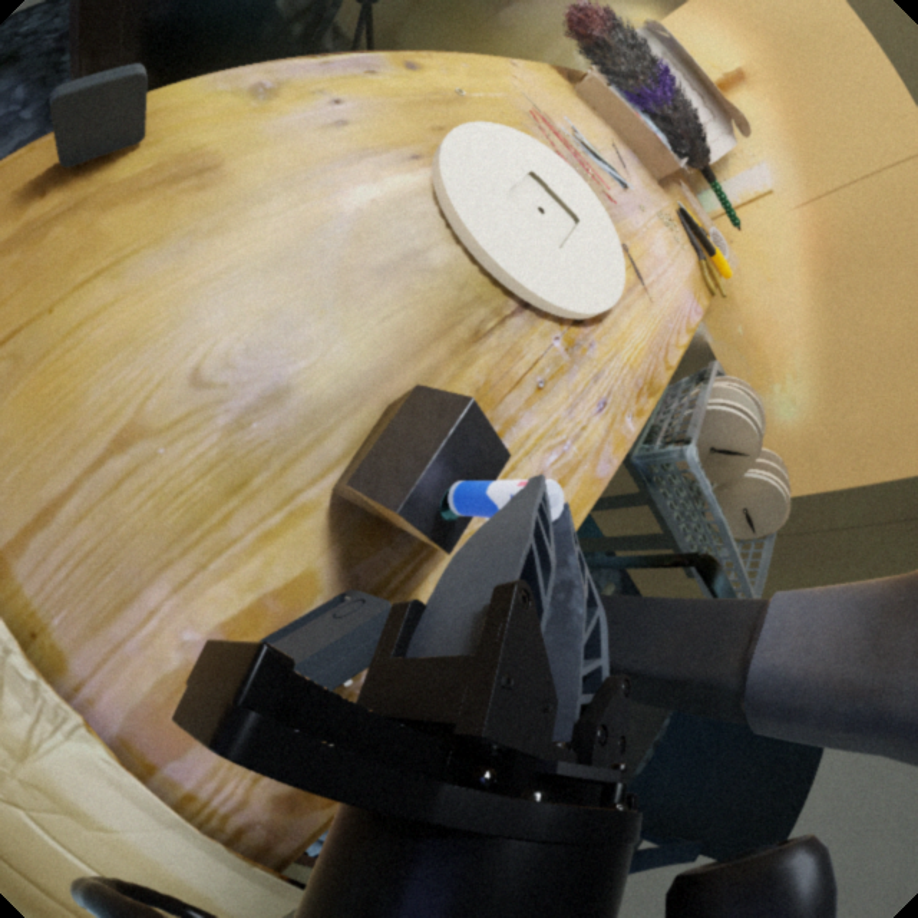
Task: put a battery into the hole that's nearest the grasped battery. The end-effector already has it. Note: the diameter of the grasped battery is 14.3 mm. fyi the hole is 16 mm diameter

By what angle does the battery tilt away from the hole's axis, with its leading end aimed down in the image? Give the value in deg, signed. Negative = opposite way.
13
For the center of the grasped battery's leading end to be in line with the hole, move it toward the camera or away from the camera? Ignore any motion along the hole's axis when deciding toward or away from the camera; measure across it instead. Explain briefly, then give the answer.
Leading end at (460,498), hole at (454,502)
Gap along the axis ≈ 6.3 mm
Pushed straight in, it lands at (449,493)
Its miss has a component of 8.1 px toward the camera
Scale that way ≈ 1.43 px/mm
Offset = 8.1 / 1.43 = 5.7 mm
Answer: away
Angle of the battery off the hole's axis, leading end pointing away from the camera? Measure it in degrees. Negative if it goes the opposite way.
17
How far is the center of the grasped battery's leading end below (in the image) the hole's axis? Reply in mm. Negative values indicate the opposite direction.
-2.9
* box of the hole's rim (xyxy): [441, 485, 466, 519]
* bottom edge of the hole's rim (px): (446,519)
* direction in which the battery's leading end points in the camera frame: [-0.62, 0.05, 0.78]
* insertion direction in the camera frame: [-0.73, -0.27, 0.63]
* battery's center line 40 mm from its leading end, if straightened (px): (540,533)
